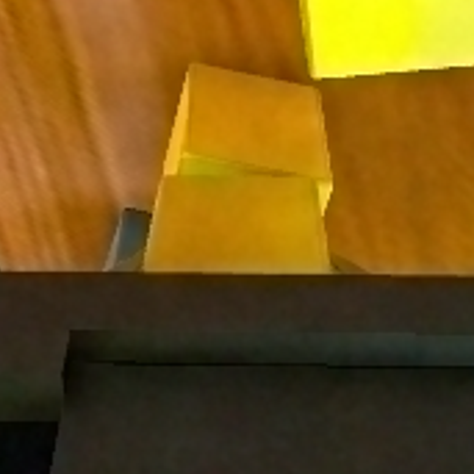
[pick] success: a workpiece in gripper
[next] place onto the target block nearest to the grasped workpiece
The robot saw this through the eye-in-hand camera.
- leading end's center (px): [239, 250]
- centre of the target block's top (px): [240, 229]
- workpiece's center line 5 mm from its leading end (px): [239, 267]
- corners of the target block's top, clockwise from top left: [180, 153], [335, 184], [296, 300], [150, 272]
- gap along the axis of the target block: 5.1 mm
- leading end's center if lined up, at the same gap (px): [240, 251]
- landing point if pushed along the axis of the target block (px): [239, 228]
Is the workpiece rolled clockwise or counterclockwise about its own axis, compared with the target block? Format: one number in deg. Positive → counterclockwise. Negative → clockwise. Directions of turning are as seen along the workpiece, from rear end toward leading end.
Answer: 13.5
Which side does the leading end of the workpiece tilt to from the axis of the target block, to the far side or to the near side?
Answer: far side
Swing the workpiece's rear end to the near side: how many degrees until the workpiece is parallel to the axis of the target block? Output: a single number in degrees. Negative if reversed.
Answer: -12.6
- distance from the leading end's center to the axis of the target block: 0.3 mm
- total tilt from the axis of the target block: 12.6°
